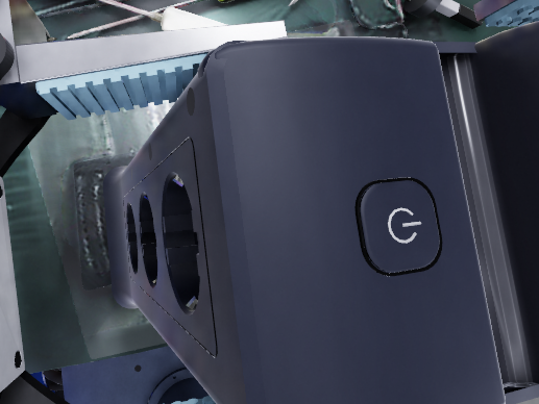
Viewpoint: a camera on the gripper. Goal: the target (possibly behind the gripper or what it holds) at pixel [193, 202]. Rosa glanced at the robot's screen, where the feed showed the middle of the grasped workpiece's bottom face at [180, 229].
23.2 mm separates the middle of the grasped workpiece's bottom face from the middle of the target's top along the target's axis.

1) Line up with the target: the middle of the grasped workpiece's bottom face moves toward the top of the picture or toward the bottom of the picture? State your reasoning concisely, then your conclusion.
Leading end at [180, 229], target at [193, 202]
Gap along the axis ≈ 23.2 mm
Pushed straight on, it lands at [178, 229]
Its miss has a component of 27.1 px toward the bottom of the picture
Scale that way ≈ 1.25 px/mm
Offset = 27.1 / 1.25 = 21.7 mm
Answer: Up
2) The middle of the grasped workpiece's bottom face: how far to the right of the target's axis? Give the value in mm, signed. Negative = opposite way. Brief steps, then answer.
Leading end at [180, 229], target at [193, 202]
Gap along the axis ≈ 23.2 mm
Pushed straight on, it lands at [178, 229]
Its miss has a component of 15.7 px to the left
Scale that way ≈ 1.25 px/mm
Offset = 15.7 / 1.25 = 12.6 mm
Answer: -12.6
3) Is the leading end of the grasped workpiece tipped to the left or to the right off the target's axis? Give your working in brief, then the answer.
Leading end at [180, 229]
50 mm back along its center line: [199, 229]
If it were straight, that would be at [186, 229]
The difference has a component of 12.3 px to the right
At about 1.65 px/mm, that's 12.3 / 1.65 = 7.5 mm
Its rear end leans asin(7.5 / 50) = 9° that way, so its leading end points to the left
Answer: Left
